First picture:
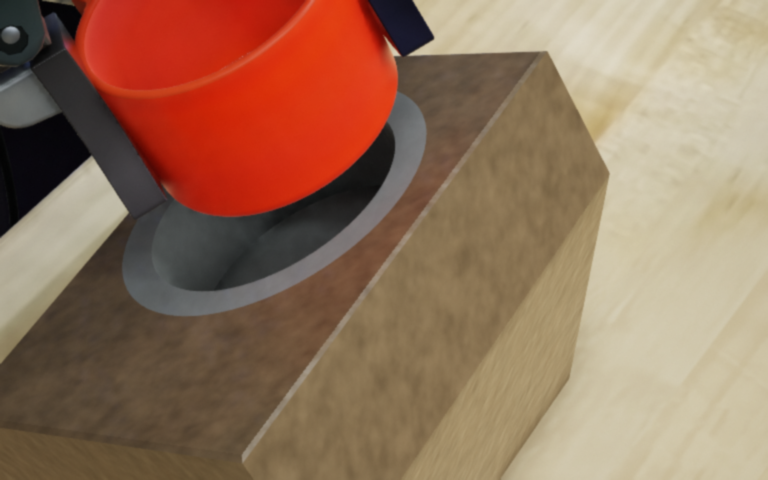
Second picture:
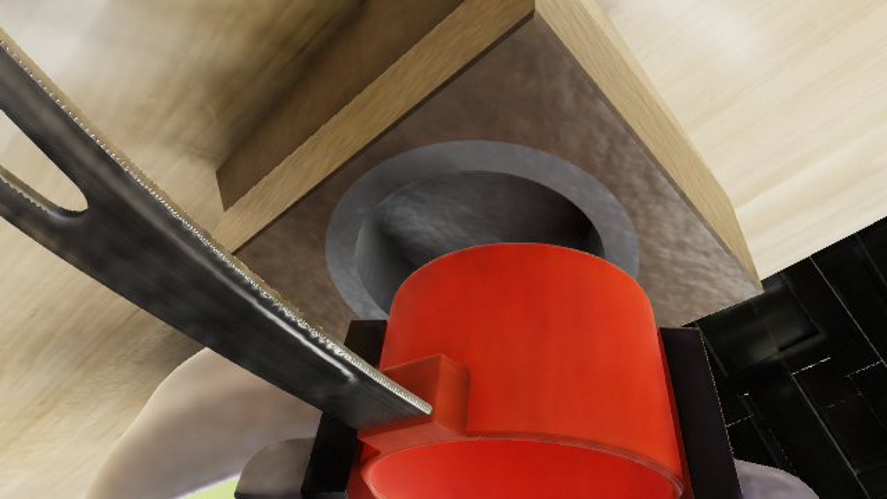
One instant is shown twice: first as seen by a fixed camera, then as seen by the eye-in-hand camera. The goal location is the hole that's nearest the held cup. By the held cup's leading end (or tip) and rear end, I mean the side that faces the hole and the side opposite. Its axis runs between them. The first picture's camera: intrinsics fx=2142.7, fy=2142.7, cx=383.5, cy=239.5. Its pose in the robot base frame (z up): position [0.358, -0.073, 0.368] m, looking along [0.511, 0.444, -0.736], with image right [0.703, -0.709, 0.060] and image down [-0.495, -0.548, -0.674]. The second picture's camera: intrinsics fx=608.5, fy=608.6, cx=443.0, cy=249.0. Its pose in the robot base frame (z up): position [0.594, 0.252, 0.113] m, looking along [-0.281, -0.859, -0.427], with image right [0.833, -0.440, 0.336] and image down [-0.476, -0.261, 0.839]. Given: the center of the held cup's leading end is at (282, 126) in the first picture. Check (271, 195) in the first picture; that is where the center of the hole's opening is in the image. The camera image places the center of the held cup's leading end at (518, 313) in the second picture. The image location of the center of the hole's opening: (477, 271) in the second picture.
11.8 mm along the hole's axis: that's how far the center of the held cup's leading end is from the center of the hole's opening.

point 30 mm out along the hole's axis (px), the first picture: (198, 77)
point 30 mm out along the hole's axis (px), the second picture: (468, 389)
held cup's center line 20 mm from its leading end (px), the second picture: (517, 407)
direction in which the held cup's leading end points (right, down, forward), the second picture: [0.08, -0.79, 0.61]
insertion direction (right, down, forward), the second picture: [0.10, -0.69, 0.72]
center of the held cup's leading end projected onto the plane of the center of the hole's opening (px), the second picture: (519, 271)
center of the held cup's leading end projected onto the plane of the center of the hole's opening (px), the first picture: (310, 171)

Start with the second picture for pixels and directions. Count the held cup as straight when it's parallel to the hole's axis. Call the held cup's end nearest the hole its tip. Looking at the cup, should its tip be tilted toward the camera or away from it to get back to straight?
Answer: away

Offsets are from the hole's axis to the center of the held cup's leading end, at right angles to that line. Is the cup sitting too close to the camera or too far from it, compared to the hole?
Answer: Too close

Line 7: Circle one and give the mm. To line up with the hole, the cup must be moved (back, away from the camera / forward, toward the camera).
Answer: Back, away from the camera, 1 mm

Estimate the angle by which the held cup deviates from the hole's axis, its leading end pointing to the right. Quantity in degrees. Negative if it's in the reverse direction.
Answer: -1
